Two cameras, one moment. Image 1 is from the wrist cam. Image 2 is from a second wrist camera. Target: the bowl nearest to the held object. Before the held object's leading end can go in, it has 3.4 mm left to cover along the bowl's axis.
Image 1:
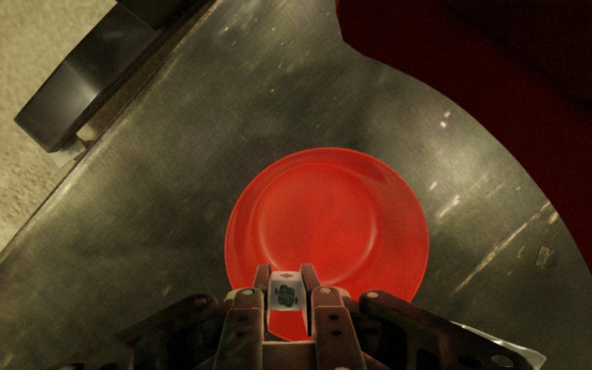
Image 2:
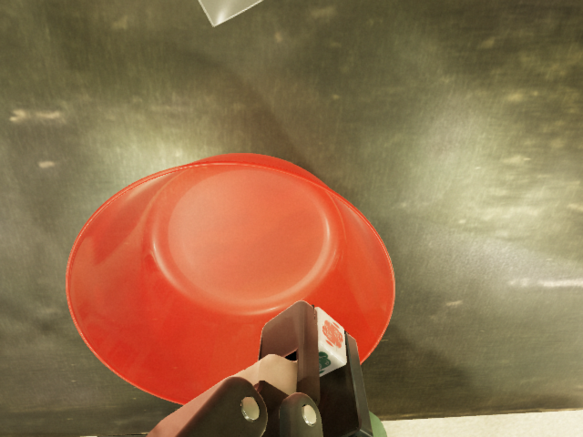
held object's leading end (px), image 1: [285, 284]
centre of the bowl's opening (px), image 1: [327, 252]
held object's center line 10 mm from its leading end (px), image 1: [285, 291]
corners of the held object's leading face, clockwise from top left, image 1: [272, 270], [300, 271], [298, 299], [270, 298]
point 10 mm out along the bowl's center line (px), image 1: [330, 258]
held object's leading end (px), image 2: [315, 325]
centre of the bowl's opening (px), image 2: [234, 311]
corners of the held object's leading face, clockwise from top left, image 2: [284, 323], [318, 304], [345, 327], [312, 345]
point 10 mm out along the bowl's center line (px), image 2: [232, 331]
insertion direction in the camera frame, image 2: [-0.04, -0.50, 0.86]
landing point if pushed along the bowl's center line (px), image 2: [314, 319]
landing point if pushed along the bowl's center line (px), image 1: [285, 282]
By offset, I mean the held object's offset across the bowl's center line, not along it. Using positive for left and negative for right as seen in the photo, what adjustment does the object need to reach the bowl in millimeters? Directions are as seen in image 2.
+30 mm
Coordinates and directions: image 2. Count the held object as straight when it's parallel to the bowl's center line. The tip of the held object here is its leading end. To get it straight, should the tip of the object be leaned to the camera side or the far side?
Lean it 4° to the far side.
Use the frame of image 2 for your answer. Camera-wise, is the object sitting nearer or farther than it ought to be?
farther
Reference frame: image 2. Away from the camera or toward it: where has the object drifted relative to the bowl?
Away from it
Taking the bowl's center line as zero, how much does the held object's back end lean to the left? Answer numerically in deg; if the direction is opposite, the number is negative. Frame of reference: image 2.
+4
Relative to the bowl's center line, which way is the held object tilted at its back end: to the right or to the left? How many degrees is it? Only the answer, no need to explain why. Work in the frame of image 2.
left, 4 degrees
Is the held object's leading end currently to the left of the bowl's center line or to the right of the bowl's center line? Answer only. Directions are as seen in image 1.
left
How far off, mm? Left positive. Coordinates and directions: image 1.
27 mm
